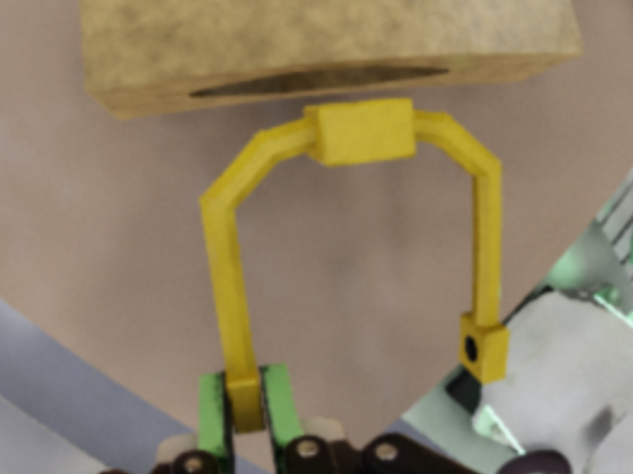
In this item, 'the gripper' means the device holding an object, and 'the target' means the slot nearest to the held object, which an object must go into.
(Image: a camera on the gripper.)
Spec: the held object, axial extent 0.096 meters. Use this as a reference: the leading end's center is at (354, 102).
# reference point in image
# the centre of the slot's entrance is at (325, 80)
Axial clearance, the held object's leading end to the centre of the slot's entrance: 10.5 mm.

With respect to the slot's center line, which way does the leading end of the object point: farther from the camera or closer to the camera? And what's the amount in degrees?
Closer, 11 degrees
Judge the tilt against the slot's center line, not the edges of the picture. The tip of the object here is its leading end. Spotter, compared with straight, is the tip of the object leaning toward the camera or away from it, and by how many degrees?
Toward the camera, 11°
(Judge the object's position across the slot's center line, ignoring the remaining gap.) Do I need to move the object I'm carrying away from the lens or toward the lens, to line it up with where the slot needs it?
I need to move it away from the lens.
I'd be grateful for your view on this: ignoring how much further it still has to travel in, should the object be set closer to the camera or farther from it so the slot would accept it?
farther
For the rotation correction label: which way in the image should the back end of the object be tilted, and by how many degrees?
Right, 3°
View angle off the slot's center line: 76 degrees
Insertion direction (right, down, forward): [-0.13, -0.99, -0.02]
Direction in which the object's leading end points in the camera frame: [-0.12, -0.97, -0.22]
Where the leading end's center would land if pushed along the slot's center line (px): (348, 66)
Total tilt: 12 degrees
